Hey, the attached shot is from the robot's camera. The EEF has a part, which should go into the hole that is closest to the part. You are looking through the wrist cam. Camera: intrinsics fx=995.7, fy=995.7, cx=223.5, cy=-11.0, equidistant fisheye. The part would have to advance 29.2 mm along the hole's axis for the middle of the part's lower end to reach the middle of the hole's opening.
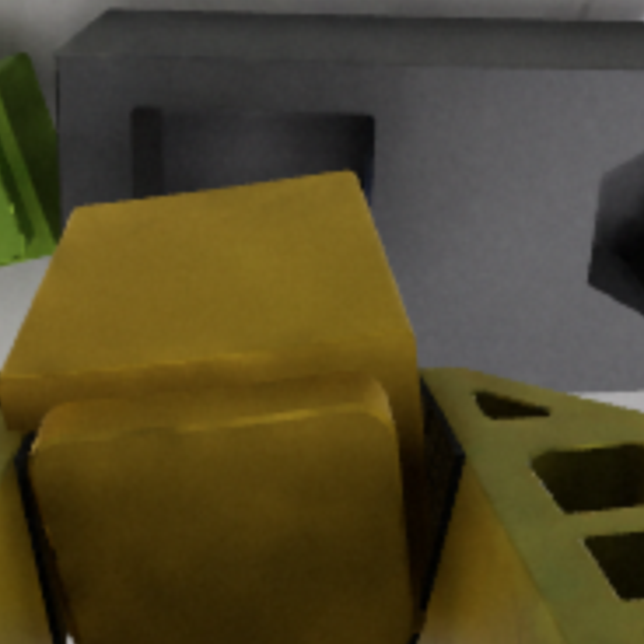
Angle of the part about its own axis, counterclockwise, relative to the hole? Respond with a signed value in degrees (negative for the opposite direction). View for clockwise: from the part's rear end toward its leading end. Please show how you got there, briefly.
Across its leading end, its midline runs from (97, 333) to (371, 297)
Matched to the hole, that would run from (94, 313) to (372, 317)
So it's rolled about 9° counterclockwise
=> 9

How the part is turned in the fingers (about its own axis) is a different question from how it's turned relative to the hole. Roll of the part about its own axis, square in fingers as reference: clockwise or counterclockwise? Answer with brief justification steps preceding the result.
Across its leading end, its midline runs from (97, 333) to (371, 297)
Square in the fingers, that would run from (94, 312) to (372, 317)
So it's rolled about 10° counterclockwise
=> counterclockwise

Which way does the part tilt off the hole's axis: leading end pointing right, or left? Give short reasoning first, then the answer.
Leading end at (233, 317)
30 mm back along its center line: (231, 467)
If it were straight, that would be at (199, 472)
The difference has a component of 30.5 px right
At about 11.52 px/mm, that's 30.5 / 11.52 = 2.6 mm
Its rear end leans asin(2.6 / 30) = 5° that way, so its leading end points left
=> left

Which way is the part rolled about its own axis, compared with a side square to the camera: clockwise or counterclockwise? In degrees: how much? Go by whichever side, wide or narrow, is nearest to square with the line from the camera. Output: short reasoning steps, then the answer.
Across its leading end, its midline runs from (97, 333) to (371, 297)
Square to the camera, that would run from (94, 314) to (372, 316)
So it's rolled about 9° counterclockwise
=> counterclockwise, 9°

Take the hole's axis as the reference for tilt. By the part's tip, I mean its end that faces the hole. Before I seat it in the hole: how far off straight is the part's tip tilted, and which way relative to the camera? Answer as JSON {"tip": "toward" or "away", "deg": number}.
{"tip": "away", "deg": 2}

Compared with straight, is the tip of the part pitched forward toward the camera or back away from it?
The tip is pitched back away from the camera.

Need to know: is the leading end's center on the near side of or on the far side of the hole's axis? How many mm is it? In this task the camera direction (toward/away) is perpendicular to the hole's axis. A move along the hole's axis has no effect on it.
near side, 0.6 mm

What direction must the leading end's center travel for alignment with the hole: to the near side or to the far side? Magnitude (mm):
far side, 0.6 mm

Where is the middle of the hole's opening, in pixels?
(250, 225)

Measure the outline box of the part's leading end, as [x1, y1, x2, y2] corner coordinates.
[70, 167, 384, 444]

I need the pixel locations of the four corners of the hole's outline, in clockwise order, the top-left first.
(130, 105), (376, 114), (363, 333), (135, 322)

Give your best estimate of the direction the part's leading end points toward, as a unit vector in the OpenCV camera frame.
[0.01, -0.13, 0.99]

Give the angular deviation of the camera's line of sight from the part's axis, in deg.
27°

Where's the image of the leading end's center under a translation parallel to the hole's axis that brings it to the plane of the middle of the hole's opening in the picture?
(253, 221)

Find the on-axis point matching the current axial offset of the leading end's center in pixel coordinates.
(229, 321)
